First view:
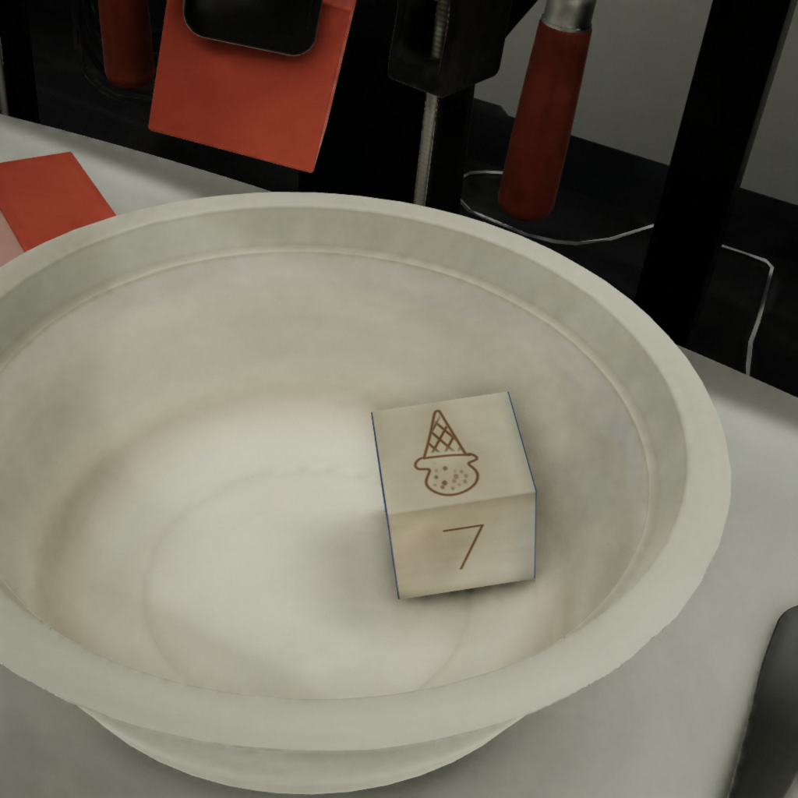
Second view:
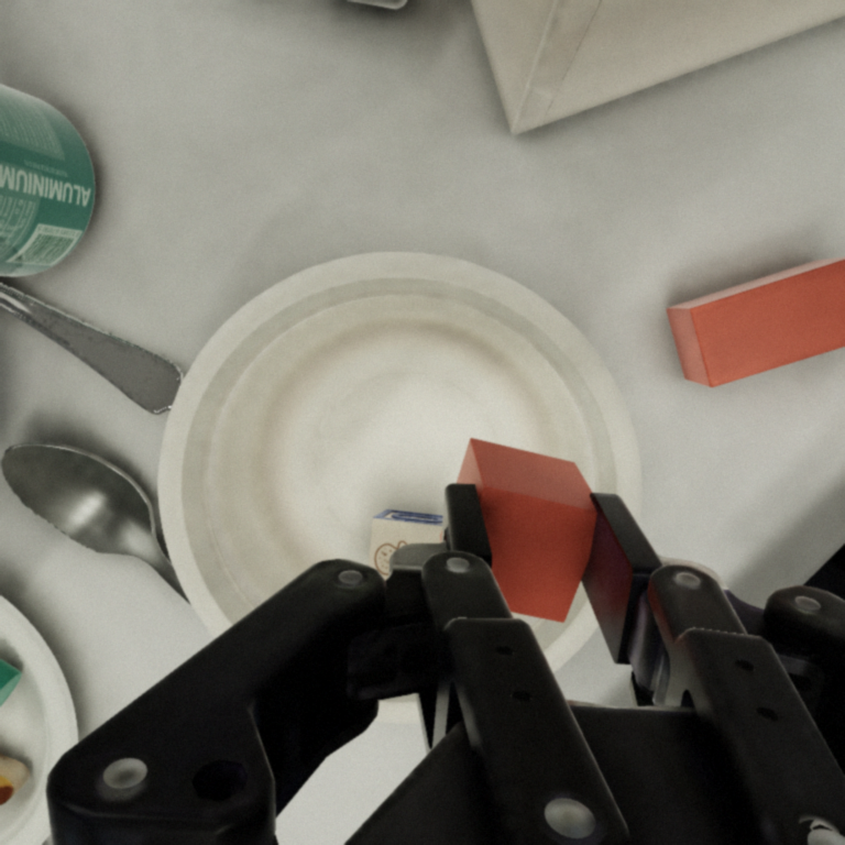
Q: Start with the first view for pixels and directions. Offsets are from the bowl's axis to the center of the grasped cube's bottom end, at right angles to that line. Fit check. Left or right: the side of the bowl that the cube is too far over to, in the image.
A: Left

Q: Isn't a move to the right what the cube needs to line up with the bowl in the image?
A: Yes

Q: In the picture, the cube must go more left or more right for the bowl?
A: More right

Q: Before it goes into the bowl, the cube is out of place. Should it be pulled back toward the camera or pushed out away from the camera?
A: Pulled back

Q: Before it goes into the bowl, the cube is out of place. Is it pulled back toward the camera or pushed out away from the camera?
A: Pushed out

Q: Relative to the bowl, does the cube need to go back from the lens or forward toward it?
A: Forward toward the lens, 30.1 mm.

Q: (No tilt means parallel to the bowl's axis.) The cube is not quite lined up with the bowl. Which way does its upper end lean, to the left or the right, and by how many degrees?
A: To the right, 11°

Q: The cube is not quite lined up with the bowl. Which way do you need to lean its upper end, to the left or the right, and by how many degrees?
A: To the left, 11°

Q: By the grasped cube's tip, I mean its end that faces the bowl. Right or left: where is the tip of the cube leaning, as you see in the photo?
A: left

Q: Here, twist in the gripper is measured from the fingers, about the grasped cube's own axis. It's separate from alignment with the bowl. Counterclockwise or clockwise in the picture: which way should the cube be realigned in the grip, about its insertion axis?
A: counterclockwise

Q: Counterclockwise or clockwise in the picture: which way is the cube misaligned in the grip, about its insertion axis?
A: clockwise

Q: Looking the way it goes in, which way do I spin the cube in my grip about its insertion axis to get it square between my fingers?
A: Counterclockwise

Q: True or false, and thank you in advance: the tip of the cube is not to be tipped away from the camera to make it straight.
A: False

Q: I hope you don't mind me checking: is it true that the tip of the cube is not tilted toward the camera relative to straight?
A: No
